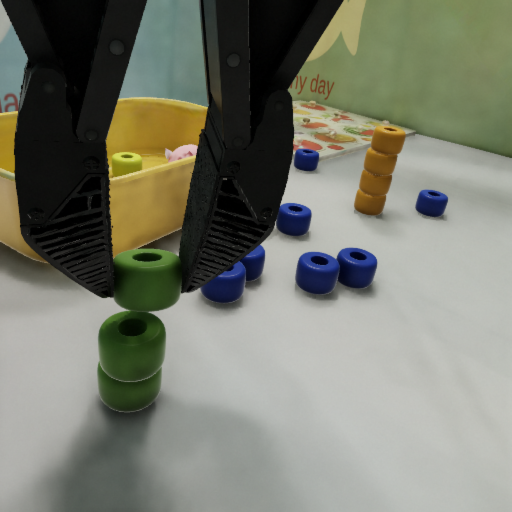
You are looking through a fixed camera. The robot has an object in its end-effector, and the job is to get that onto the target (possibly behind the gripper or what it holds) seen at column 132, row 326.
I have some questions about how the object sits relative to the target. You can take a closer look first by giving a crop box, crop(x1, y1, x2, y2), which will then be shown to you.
crop(80, 240, 250, 410)
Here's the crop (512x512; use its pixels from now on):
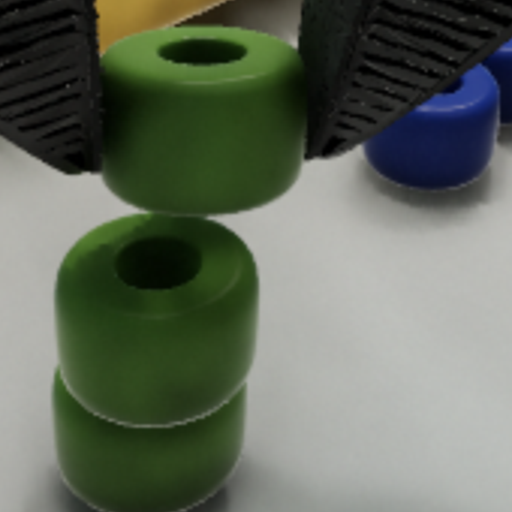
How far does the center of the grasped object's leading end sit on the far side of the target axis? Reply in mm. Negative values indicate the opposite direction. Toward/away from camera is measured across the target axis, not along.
3.9
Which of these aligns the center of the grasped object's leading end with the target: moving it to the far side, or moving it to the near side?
near side
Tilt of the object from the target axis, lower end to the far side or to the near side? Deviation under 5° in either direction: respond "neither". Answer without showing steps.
near side
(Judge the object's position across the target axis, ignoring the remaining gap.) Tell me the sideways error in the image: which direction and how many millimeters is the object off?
Right, 5.9 mm
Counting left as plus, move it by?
5.9 mm
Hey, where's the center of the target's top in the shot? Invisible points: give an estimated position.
(158, 261)
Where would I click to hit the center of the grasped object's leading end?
(202, 181)
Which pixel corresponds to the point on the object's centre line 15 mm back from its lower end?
(202, 79)
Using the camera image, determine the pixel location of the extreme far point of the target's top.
(159, 206)
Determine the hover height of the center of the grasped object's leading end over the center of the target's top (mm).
10.6 mm
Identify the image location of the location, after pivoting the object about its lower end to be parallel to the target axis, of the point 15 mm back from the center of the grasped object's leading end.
(203, 89)
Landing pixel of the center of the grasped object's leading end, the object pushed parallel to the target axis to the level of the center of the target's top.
(201, 243)
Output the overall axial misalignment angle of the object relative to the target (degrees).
12°
